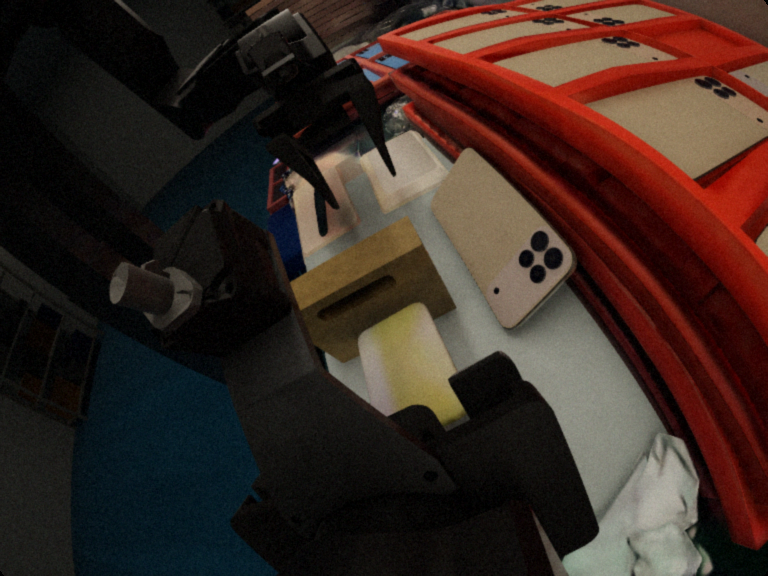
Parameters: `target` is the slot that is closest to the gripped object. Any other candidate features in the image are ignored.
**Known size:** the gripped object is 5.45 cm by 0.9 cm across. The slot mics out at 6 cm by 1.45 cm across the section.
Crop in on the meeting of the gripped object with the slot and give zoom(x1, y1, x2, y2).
zoom(230, 200, 490, 460)
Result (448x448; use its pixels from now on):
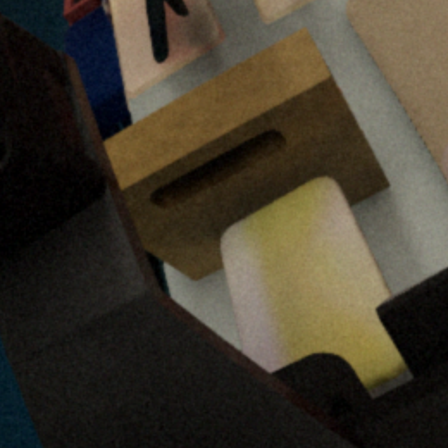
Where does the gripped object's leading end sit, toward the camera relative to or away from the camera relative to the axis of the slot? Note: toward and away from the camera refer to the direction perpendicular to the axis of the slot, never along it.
Away
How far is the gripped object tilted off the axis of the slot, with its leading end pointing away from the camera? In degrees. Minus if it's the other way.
12
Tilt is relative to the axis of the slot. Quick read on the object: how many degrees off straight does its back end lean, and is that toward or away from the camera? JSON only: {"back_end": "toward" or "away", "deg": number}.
{"back_end": "toward", "deg": 12}
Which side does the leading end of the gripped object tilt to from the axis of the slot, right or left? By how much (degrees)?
Right, 1°
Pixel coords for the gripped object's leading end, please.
(275, 205)
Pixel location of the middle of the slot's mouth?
(216, 171)
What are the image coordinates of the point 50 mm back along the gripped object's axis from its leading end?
(307, 300)
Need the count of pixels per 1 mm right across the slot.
2.5
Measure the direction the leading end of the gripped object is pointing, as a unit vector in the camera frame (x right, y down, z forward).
[-0.21, -0.58, 0.79]
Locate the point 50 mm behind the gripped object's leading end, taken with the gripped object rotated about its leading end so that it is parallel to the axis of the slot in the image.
(312, 314)
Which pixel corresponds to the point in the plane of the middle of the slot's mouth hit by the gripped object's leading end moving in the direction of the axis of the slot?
(267, 183)
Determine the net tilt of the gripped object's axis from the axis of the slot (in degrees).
12°
